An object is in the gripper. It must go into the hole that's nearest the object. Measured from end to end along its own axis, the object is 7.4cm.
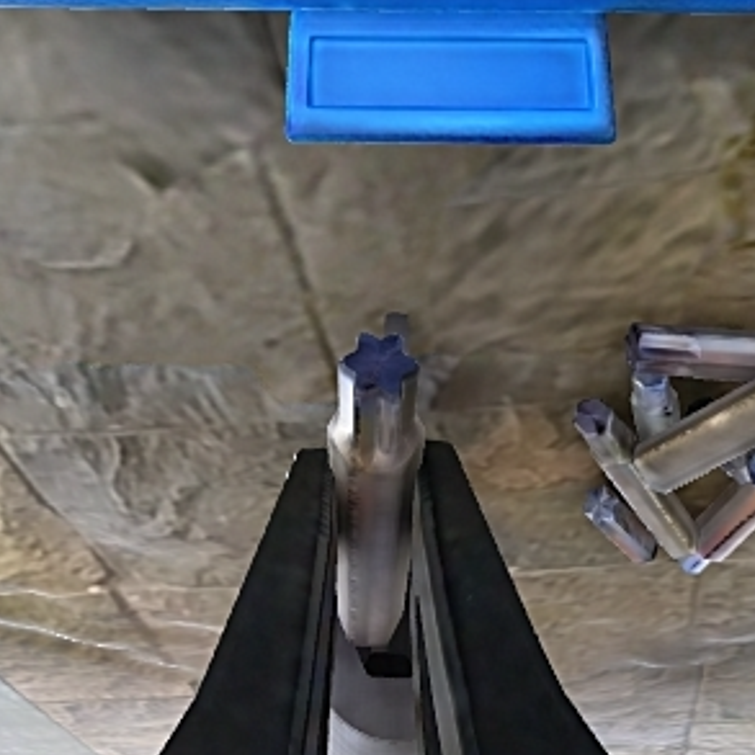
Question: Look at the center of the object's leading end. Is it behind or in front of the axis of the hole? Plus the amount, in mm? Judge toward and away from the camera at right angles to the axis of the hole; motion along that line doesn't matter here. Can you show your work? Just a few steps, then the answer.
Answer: Leading end at (369, 611), hole at (390, 629)
Gap along the axis ≈ 1.3 mm
Pushed straight in, it lands at (369, 614)
Its miss has a component of 14.3 px away from the viewer
Scale that way ≈ 7.37 px/mm
Offset = 14.3 / 7.37 = 1.9 mm
Answer: behind, 1.9 mm
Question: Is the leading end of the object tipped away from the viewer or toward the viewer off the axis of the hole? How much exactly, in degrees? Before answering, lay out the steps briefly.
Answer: Leading end at (369, 611)
50 mm back along its center line: (374, 472)
If it were straight, that would be at (369, 447)
The difference has a component of 24.6 px toward the viewer
At about 8.27 px/mm, that's 24.6 / 8.27 = 3.0 mm
Its back end leans asin(3.0 / 50) = 3° that way, so its leading end points away from the viewer
Answer: away, 3°
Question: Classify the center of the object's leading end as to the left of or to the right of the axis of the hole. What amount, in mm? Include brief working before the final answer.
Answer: Leading end at (369, 611), hole at (390, 629)
Gap along the axis ≈ 1.3 mm
Pushed straight in, it lands at (369, 614)
Its miss has a component of 21.2 px to the left
Scale that way ≈ 6.12 px/mm
Offset = 21.2 / 6.12 = 3.5 mm
Answer: left, 3.5 mm
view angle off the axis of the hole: 18°
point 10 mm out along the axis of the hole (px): (391, 604)
